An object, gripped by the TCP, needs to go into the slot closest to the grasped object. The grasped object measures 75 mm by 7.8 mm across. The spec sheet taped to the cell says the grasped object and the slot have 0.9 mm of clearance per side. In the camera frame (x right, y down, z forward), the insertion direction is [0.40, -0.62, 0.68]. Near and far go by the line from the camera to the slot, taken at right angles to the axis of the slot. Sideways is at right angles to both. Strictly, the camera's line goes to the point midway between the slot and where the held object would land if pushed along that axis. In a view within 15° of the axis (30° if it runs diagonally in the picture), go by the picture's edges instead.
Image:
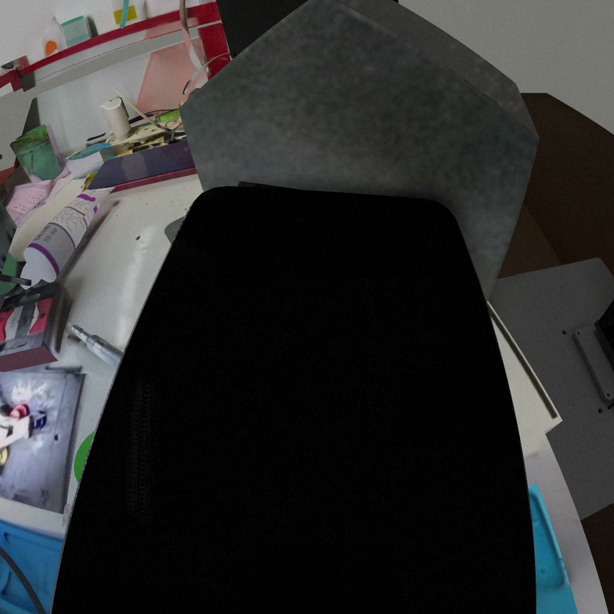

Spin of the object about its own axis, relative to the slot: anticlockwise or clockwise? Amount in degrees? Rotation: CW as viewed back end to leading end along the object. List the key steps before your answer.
Across its leading end, its midline runs from (214, 193) to (435, 207)
Matched to the slot, that would run from (217, 205) to (438, 195)
So it's rolled about 8° clockwise
So: 8° clockwise
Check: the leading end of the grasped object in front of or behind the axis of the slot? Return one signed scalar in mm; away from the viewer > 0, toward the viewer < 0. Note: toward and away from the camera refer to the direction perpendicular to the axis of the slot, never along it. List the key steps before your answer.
Leading end at (325, 199), slot at (336, 206)
Gap along the axis ≈ 10.6 mm
Pushed straight in, it lands at (337, 180)
Its miss has a component of 23.2 px toward the viewer
Scale that way ≈ 2.39 px/mm
Offset = 23.2 / 2.39 = 9.7 mm
So: -9.7
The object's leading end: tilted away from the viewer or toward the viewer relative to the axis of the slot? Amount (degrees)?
8° away
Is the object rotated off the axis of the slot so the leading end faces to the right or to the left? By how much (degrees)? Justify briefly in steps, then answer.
Leading end at (325, 199)
50 mm back along its center line: (317, 355)
If it were straight, that would be at (237, 339)
The difference has a component of 74.9 px to the right
At about 5.09 px/mm, that's 74.9 / 5.09 = 14.7 mm
Its back end leans asin(14.7 / 50) = 17° that way, so its leading end points to the left
So: 17° left
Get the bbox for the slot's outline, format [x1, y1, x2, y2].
[237, 182, 452, 235]
